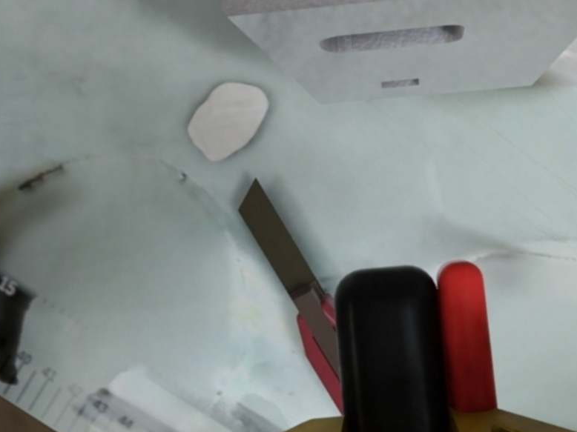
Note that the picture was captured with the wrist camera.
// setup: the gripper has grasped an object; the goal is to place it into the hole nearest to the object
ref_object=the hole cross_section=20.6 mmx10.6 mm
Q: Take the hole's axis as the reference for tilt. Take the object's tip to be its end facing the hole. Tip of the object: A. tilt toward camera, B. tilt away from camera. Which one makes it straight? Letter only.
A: A

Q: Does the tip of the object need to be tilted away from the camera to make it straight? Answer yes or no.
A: no

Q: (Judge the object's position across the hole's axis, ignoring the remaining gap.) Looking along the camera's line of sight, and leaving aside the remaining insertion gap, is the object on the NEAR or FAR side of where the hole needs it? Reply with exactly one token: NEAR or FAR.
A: NEAR
